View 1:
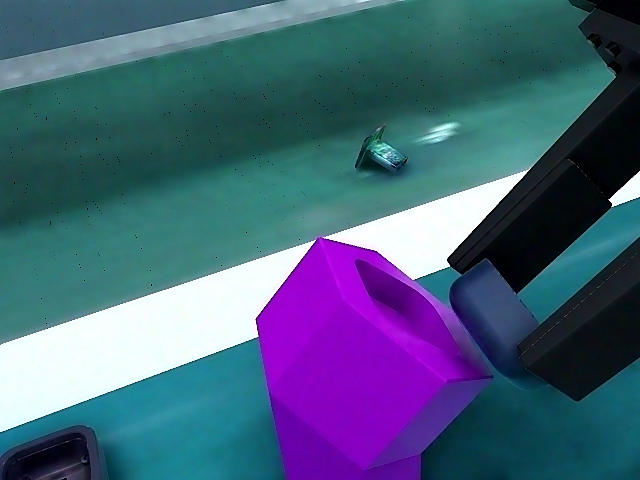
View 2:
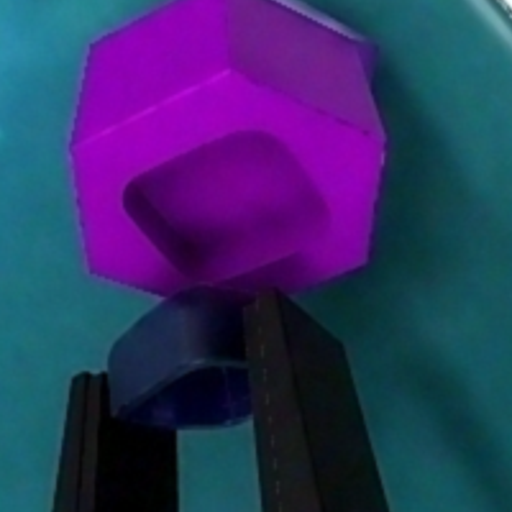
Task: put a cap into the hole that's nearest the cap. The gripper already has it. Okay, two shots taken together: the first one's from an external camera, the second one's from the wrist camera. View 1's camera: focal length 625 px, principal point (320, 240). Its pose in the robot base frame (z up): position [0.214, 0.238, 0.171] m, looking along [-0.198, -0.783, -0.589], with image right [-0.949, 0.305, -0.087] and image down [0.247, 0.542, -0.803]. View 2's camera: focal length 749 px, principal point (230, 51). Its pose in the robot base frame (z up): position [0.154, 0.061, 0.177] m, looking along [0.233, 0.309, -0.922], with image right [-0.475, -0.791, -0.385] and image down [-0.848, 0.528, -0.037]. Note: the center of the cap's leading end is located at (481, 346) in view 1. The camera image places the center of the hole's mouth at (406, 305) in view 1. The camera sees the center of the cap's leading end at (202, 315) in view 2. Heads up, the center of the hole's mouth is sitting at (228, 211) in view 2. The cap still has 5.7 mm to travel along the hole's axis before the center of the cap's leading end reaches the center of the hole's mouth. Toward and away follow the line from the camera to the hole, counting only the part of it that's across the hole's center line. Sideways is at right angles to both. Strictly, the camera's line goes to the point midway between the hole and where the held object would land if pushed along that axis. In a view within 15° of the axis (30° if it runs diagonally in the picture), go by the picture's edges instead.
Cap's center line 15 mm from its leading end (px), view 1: (528, 313)
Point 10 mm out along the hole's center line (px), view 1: (429, 279)
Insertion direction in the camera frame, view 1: [-0.58, 0.76, 0.30]
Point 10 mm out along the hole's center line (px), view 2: (231, 254)
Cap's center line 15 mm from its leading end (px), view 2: (215, 396)
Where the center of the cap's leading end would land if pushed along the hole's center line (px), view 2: (202, 290)
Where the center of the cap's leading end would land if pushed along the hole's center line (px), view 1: (467, 361)

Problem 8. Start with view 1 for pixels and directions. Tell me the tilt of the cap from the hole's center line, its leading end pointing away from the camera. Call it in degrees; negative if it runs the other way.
-11

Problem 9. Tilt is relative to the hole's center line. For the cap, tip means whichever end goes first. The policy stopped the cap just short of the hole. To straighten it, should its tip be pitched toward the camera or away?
Its tip should be pitched away from the camera.

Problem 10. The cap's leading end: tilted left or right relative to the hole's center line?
Left

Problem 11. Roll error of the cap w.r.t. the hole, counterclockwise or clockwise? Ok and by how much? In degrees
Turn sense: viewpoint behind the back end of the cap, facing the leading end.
Counterclockwise, 26°

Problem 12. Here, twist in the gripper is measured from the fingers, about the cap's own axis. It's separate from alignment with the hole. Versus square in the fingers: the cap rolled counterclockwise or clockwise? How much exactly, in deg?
Counterclockwise, 21°

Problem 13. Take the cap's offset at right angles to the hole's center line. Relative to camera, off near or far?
Near

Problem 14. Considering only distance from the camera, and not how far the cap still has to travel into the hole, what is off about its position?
It is too close to the camera

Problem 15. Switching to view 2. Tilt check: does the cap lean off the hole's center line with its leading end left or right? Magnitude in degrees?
Left, 8°

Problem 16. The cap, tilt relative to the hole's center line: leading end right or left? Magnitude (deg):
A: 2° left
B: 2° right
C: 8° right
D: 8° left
D
